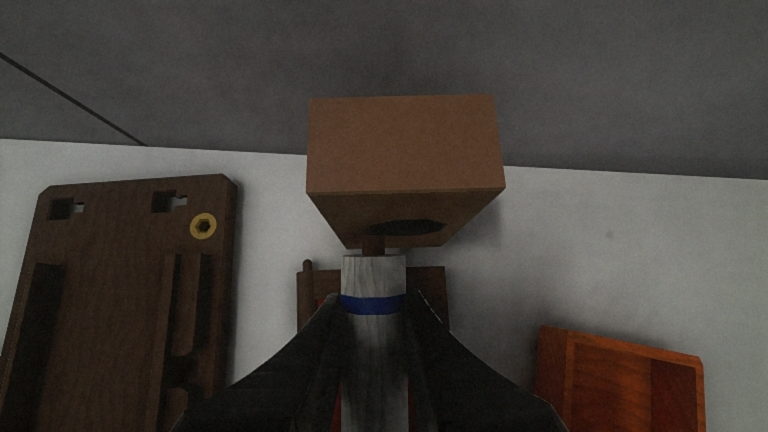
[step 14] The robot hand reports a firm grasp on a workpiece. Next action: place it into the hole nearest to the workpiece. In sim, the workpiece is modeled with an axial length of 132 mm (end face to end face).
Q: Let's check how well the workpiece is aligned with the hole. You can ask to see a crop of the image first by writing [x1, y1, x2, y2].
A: [240, 122, 550, 432]
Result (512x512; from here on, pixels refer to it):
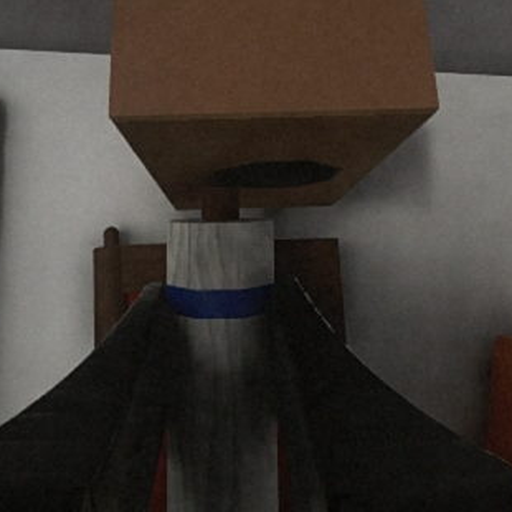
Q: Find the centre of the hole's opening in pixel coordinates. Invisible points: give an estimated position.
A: x=277, y=175
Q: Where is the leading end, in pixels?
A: x=220, y=185
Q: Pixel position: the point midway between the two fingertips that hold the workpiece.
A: x=221, y=313
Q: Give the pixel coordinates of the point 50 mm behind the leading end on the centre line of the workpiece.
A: x=222, y=404
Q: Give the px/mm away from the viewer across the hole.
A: 1.0
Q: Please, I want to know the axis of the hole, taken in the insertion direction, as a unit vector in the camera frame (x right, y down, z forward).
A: [-0.03, -0.97, 0.26]
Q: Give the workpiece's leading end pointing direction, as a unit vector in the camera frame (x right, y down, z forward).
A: [-0.01, -1.00, 0.08]
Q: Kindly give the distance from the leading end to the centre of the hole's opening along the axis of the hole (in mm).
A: 1.5 mm
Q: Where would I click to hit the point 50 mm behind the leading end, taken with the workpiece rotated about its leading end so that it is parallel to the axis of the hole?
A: x=225, y=417
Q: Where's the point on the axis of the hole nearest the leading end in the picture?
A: x=277, y=182
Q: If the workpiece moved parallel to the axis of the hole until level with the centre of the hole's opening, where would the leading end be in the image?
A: x=220, y=179
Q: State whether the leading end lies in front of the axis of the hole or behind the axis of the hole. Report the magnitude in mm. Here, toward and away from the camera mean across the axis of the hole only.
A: behind, 1.8 mm
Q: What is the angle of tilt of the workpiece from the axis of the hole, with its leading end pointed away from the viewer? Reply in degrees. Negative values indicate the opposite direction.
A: -10
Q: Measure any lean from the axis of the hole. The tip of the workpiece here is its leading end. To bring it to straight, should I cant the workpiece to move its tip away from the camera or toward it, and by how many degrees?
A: Tip away from the camera, 10°
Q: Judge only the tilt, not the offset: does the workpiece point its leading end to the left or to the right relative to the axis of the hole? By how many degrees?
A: right, 1°
